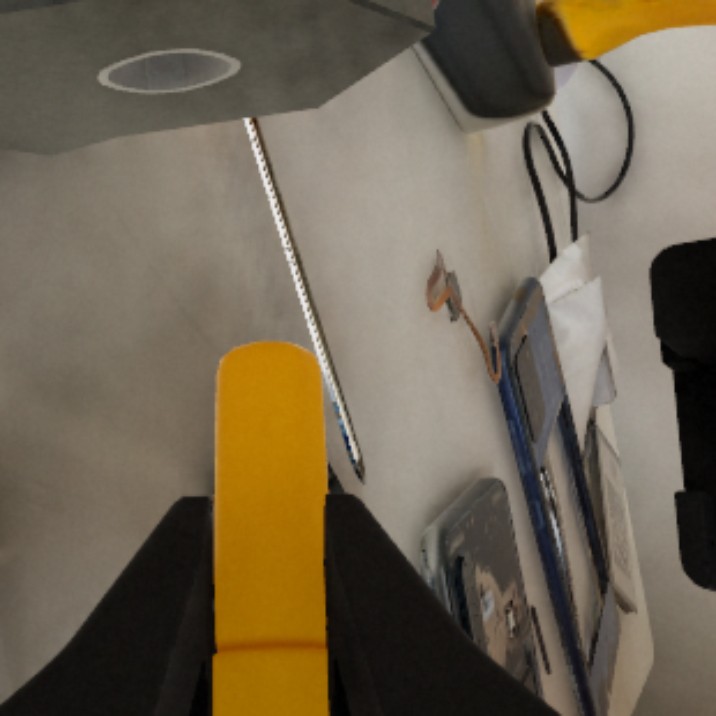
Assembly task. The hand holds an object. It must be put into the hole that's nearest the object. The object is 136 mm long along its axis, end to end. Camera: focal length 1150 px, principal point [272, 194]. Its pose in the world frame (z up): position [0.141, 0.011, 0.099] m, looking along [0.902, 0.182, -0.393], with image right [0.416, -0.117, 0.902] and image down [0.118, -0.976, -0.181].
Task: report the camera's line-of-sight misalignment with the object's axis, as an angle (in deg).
71.4°
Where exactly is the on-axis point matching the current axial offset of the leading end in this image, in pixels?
[200, 360]
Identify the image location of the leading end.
[268, 351]
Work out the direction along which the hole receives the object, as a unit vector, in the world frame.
[0.00, 1.00, 0.00]
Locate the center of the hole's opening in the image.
[169, 72]
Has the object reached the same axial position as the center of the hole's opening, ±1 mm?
no
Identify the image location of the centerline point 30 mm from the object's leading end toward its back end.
[274, 646]
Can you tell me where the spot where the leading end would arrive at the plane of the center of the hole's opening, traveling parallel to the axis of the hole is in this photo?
[235, 63]
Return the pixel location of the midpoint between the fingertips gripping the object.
[268, 546]
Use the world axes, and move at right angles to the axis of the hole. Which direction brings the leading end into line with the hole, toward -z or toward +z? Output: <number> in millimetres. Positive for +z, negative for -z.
-7.1
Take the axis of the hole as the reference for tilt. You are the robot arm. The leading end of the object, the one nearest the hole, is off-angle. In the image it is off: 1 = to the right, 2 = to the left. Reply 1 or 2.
1
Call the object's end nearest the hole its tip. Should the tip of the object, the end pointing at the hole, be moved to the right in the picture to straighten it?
No
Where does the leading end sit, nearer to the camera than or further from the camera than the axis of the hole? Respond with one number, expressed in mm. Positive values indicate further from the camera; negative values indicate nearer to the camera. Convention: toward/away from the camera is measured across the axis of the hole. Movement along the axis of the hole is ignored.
-0.8
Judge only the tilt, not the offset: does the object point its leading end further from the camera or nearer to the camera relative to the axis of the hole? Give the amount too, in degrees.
further, 15.8°
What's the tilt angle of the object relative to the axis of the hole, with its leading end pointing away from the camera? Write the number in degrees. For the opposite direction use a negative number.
+15.8
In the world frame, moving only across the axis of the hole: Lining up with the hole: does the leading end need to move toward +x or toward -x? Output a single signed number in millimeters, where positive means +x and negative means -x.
-2.7
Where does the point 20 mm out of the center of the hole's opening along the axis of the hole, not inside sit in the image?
[187, 244]
